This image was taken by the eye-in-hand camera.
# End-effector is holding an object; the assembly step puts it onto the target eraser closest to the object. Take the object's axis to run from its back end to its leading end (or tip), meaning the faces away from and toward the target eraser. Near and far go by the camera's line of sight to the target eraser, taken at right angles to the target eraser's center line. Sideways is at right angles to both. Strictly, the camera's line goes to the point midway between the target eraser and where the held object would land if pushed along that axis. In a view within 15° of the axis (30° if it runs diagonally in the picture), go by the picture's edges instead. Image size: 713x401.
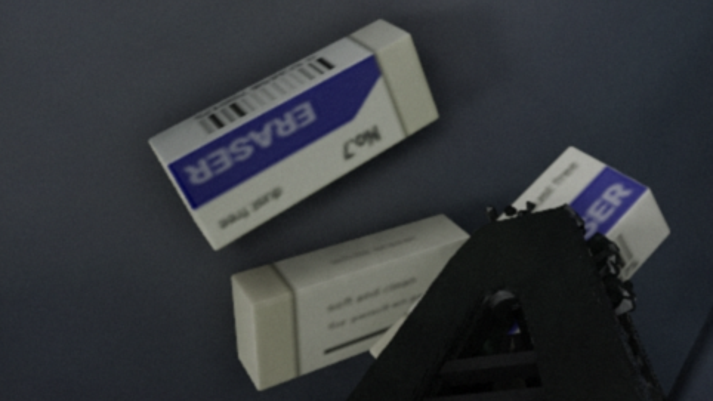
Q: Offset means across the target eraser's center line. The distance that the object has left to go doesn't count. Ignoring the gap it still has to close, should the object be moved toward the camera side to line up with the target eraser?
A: Yes
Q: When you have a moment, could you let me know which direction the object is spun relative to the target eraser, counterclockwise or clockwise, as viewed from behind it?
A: Counterclockwise
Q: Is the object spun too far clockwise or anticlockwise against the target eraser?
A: anticlockwise
